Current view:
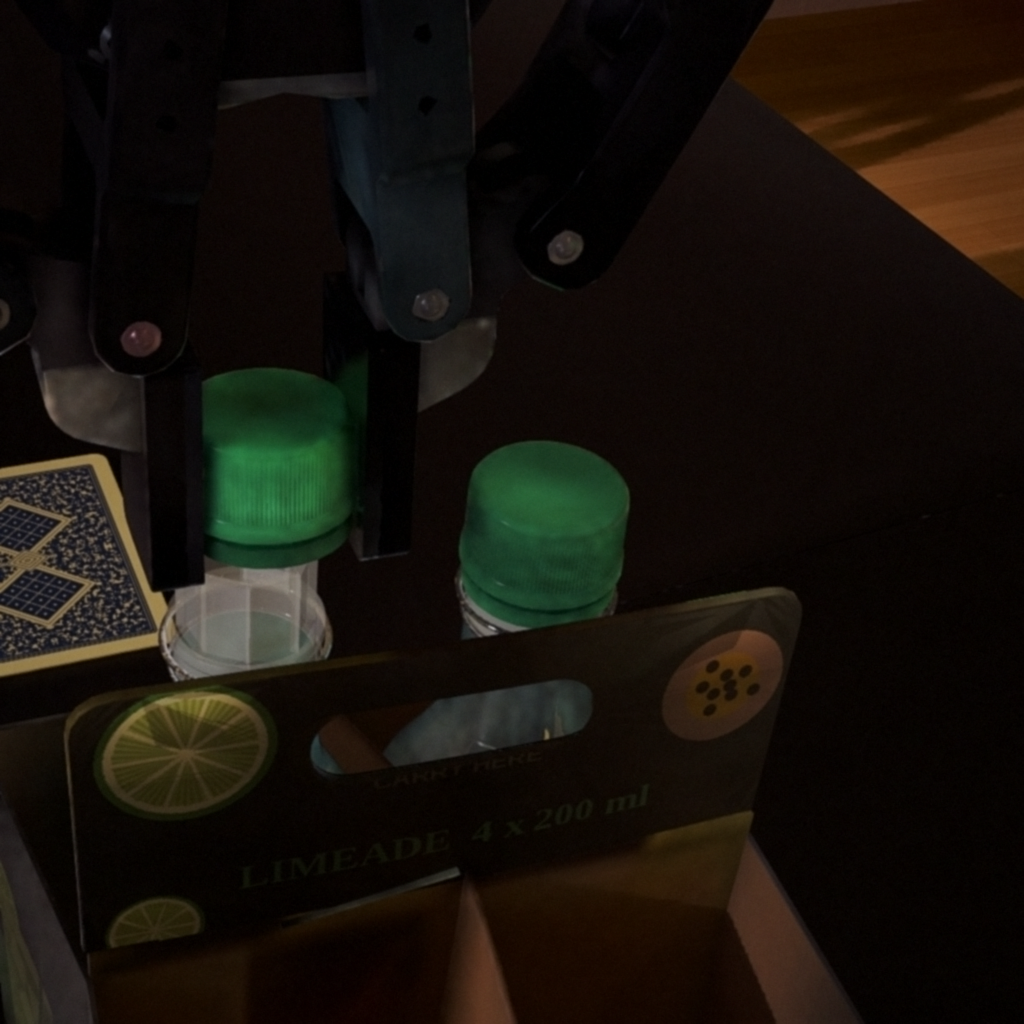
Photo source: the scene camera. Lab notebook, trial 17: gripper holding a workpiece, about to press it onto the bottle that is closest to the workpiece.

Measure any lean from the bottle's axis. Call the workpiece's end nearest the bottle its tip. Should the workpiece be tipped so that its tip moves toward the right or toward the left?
Its tip should move toward the left.

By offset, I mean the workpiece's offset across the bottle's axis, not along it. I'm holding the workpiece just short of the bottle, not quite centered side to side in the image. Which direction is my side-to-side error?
Rightward.

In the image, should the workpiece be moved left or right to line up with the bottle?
Left

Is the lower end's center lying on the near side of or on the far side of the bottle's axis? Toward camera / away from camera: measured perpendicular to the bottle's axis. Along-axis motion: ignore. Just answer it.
Near side

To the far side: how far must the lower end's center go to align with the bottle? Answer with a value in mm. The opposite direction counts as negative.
0.8

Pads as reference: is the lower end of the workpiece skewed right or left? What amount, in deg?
0 degrees

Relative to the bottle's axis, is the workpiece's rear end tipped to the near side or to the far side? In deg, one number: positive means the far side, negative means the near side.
5

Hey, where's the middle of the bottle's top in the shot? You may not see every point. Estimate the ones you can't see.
(247, 544)

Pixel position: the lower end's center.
(267, 521)

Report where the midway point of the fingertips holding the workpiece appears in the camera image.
(265, 539)

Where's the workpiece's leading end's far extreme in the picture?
(268, 476)

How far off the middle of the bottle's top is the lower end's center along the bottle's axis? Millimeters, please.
5.0 mm

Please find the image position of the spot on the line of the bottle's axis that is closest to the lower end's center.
(247, 517)

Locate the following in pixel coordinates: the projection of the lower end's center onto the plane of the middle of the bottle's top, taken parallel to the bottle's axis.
(267, 548)

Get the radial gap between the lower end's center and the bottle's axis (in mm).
3.0

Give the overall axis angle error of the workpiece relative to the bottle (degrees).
5
